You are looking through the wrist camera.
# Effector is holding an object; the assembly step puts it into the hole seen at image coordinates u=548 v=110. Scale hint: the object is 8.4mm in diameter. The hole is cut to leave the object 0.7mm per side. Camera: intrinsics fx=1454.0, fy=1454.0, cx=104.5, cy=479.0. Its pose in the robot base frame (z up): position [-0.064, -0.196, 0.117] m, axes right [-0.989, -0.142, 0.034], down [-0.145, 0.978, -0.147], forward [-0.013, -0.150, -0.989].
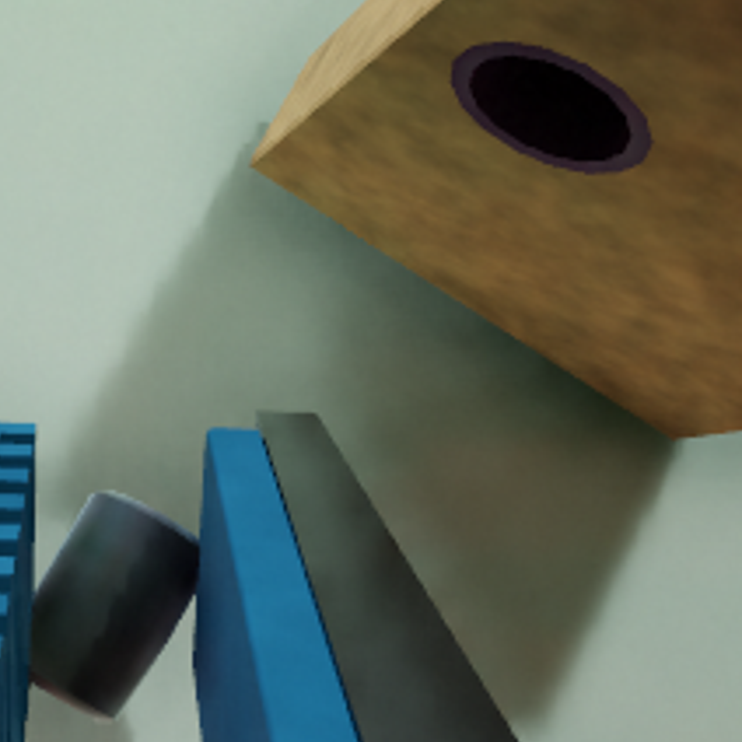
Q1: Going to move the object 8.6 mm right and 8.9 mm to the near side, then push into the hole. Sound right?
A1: Yes. It's already straight, so go ahead.

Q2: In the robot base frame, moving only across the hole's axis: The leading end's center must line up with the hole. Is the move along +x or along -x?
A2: -x

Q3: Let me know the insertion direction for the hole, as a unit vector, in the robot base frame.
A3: [-0.36, -0.93, 0.00]

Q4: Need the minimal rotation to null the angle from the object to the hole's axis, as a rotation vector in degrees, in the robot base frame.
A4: [0, 0, 1]

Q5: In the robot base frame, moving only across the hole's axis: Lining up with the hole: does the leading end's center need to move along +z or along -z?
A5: +z

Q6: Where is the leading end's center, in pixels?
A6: x=156, y=519

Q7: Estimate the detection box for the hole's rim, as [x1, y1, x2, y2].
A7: [468, 56, 631, 161]

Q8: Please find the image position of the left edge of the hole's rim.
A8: x=471, y=71

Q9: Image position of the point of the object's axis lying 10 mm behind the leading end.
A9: x=74, y=662

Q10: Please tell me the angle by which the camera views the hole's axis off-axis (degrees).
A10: 62

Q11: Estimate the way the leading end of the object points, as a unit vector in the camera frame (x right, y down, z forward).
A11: [0.50, -0.85, 0.14]

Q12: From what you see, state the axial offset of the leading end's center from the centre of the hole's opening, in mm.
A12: 30.6

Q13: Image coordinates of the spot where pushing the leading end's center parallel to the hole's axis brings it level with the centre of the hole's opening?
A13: x=386, y=107
